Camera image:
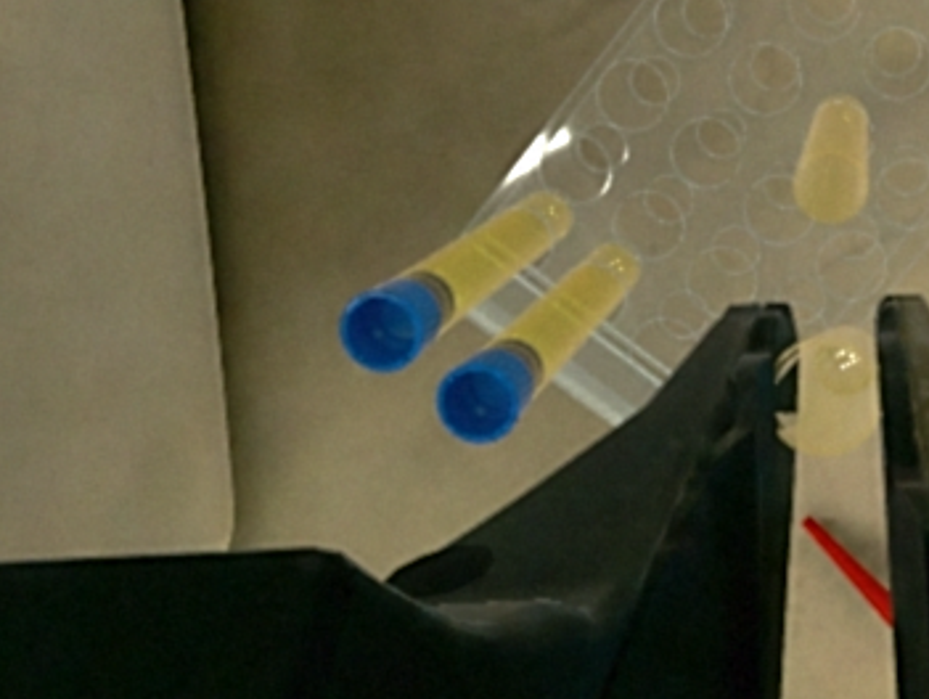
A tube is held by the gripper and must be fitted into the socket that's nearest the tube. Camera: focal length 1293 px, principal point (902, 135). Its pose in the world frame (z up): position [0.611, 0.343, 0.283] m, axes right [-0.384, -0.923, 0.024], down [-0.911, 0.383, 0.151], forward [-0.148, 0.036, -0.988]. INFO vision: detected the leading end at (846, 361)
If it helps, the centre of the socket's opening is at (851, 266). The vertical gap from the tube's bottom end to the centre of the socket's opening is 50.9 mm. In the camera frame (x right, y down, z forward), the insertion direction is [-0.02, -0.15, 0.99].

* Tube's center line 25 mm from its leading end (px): (841, 369)
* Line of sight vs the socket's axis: 14°
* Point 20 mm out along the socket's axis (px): (849, 293)
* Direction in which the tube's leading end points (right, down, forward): [-0.01, 0.13, 0.99]
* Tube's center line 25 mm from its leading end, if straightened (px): (843, 418)
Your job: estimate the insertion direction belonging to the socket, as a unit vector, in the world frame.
[0.00, 0.00, -1.00]
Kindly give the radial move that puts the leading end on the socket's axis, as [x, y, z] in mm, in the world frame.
[2.3, -0.9, 0.0]
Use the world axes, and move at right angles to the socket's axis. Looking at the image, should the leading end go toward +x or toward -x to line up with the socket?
+x
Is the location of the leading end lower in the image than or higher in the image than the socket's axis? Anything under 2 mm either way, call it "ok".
Lower
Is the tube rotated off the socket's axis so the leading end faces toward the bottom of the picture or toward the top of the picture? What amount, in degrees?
Down, 16°
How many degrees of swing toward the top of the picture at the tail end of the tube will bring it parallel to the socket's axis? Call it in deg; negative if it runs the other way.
-16
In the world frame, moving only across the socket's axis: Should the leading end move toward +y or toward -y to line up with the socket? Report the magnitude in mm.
-y, 0.9 mm
